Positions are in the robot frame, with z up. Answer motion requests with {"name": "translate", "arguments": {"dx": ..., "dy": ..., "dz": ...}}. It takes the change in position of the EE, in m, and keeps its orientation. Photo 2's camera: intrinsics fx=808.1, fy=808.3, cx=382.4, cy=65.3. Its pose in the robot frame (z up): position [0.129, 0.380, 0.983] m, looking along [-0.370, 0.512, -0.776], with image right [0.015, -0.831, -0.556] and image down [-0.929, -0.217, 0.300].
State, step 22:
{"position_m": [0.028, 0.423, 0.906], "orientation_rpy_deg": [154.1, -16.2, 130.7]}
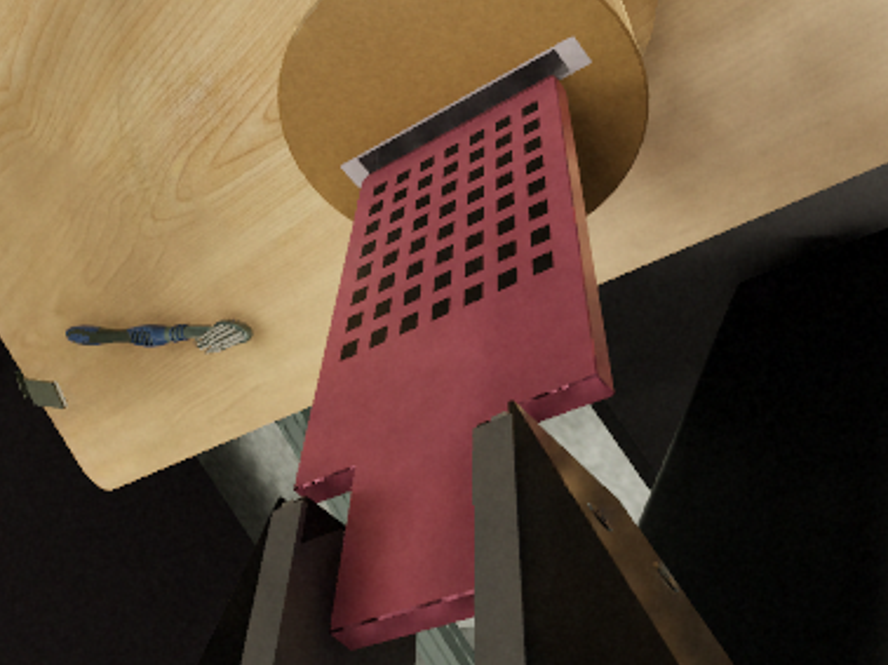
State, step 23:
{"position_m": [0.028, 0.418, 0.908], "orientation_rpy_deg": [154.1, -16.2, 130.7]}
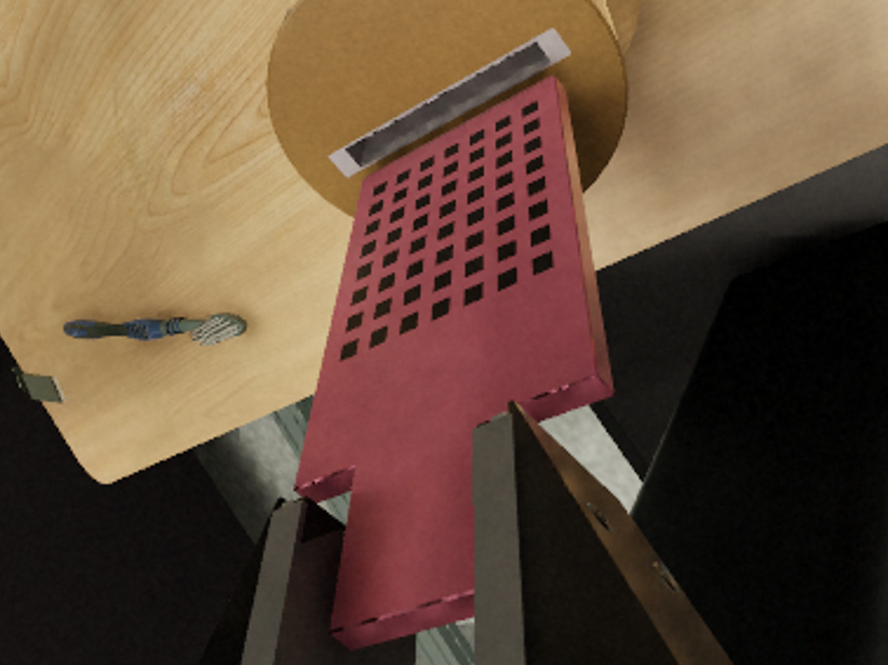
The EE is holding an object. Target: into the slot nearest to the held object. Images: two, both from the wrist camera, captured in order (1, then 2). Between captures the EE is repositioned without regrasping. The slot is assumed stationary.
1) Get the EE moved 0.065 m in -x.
{"name": "translate", "arguments": {"dx": -0.065, "dy": 0.000, "dz": 0.000}}
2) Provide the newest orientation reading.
[154.1, -16.2, 130.7]
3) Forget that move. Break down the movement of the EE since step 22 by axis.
[0.000, -0.005, 0.002]
